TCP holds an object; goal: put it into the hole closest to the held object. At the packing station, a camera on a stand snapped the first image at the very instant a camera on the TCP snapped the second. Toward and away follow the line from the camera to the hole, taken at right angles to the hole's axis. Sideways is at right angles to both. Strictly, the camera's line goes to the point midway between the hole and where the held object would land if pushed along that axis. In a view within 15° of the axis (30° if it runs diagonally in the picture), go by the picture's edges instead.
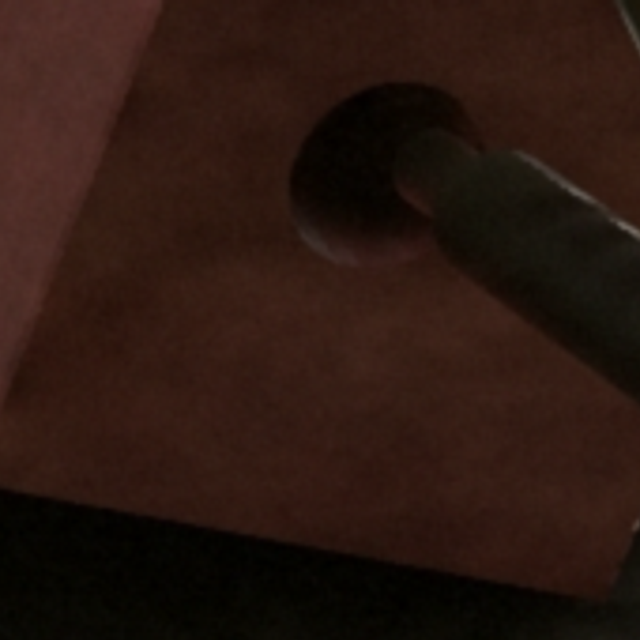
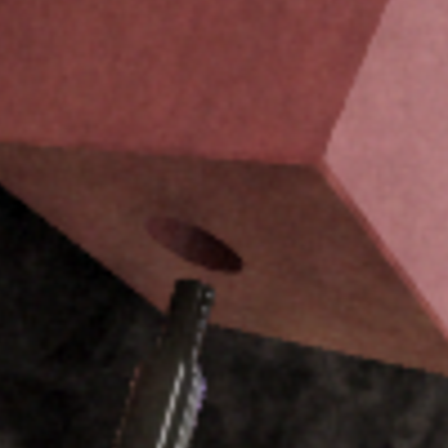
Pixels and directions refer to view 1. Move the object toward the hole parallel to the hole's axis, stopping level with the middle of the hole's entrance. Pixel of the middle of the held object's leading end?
[402, 130]

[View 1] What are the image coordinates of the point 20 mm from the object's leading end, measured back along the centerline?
[532, 240]

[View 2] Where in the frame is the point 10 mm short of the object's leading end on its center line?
[176, 356]

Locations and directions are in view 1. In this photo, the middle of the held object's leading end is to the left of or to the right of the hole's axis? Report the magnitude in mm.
Right, 2.9 mm

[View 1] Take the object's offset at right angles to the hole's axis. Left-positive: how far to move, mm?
2.9 mm

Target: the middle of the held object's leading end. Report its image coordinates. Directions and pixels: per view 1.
[429, 167]

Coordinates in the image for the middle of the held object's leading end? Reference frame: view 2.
[195, 289]

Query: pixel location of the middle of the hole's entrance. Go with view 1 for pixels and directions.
[387, 175]

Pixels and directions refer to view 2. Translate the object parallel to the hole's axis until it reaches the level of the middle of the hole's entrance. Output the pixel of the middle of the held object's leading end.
[212, 247]

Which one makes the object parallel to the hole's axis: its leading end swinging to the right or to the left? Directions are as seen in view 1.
Right

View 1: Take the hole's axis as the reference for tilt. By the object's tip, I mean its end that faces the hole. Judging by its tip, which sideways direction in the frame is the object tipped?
Left

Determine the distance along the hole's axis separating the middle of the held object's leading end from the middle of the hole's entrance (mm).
6.0 mm

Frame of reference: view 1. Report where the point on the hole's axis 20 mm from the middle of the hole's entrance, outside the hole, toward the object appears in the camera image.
[479, 300]

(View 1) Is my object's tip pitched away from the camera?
Yes.

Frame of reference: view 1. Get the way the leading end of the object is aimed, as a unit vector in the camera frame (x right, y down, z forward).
[-0.38, -0.32, 0.87]

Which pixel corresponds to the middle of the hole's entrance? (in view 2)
[193, 245]

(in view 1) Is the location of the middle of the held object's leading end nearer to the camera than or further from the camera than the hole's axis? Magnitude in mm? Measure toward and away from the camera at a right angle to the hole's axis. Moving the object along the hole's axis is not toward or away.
Nearer, 2.5 mm

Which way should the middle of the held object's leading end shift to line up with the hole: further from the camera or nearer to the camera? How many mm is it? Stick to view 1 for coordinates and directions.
Further, 2.5 mm

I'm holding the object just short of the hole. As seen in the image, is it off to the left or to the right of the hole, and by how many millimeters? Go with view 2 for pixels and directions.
To the right, 2.6 mm

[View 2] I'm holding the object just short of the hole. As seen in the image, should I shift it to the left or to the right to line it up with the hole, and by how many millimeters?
To the left, 2.6 mm
